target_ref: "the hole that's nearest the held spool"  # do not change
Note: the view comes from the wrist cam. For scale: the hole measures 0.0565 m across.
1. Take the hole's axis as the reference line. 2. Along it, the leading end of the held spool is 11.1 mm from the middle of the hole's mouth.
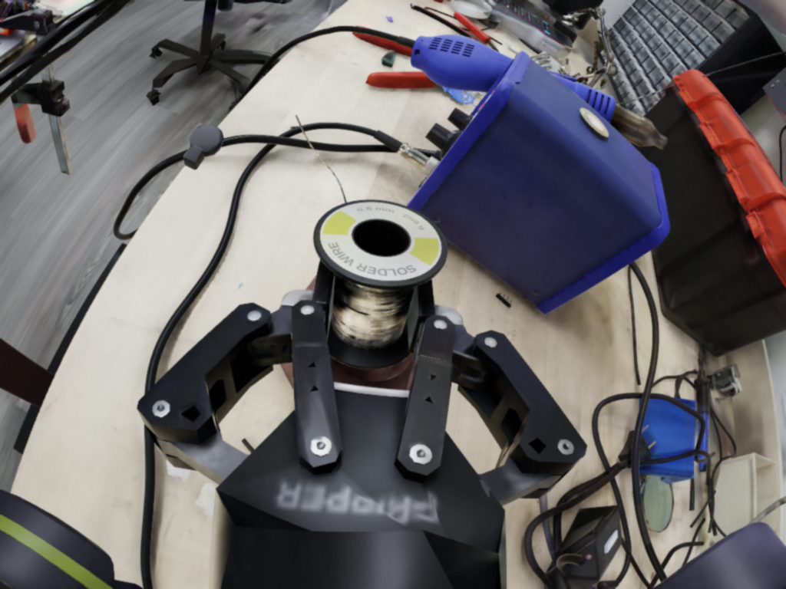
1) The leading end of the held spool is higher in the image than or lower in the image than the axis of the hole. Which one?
lower
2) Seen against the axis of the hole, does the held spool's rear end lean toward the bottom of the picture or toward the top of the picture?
up
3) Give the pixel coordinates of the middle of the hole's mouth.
(370,329)
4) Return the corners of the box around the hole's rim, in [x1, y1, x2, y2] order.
[318, 280, 417, 381]
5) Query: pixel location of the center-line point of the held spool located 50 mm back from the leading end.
(380,245)
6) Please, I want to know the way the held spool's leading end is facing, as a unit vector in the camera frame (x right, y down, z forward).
[-0.15, 0.68, 0.71]
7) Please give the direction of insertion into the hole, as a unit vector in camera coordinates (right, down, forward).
[-0.40, 0.42, 0.82]
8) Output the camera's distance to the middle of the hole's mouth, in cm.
21.2 cm
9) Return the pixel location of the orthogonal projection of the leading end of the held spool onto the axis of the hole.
(378,321)
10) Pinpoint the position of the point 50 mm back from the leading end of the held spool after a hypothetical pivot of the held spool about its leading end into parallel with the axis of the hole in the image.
(411,277)
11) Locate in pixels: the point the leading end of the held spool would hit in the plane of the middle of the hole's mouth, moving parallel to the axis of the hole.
(359,330)
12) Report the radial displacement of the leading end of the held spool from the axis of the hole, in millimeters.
6.1 mm
